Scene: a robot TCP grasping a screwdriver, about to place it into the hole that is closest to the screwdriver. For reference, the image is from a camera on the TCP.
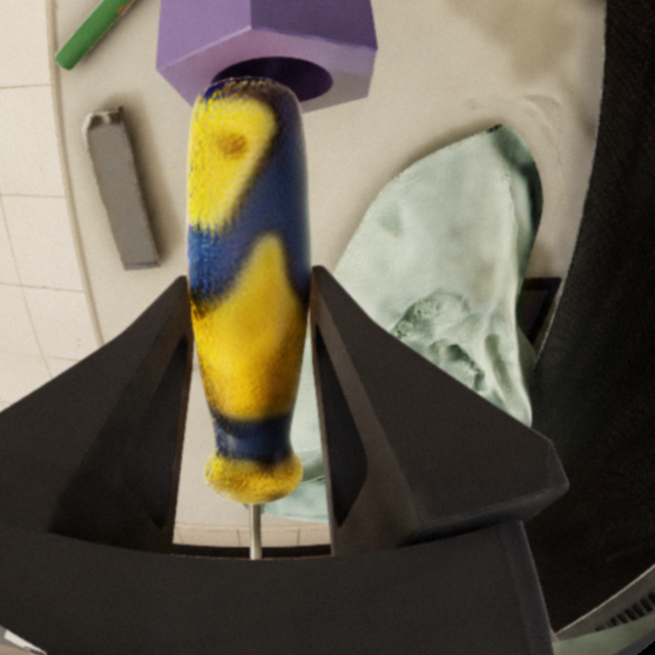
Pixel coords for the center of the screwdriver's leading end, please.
[246, 86]
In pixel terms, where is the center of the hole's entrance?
[272, 84]
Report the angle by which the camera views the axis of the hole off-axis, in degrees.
68
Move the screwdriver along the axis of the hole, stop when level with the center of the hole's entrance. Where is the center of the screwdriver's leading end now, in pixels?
[246, 81]
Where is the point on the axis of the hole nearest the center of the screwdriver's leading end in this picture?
[272, 88]
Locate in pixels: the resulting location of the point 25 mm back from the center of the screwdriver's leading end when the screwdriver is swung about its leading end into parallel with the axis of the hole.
[247, 181]
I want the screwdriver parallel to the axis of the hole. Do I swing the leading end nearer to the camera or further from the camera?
Further
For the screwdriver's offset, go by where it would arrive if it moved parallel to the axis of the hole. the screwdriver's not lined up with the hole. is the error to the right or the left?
to the left
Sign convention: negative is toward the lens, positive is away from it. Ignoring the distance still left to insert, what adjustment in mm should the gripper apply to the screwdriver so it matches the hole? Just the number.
2.3
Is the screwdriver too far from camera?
No
